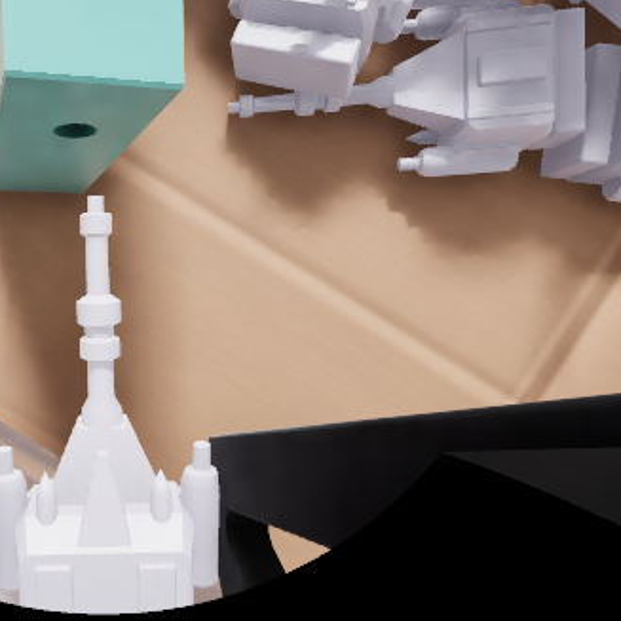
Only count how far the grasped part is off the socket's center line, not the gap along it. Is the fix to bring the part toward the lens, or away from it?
Away from the lens, 9 mm.

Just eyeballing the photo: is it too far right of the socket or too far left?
It's too far right.

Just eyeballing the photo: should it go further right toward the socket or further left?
It should go further left.

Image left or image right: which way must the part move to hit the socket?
Image left

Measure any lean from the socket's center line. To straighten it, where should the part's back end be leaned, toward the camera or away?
It should be leaned toward the camera.

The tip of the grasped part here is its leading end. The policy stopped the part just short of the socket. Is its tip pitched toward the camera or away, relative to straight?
Its tip is pitched toward the camera.

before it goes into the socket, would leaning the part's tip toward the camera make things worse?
yes
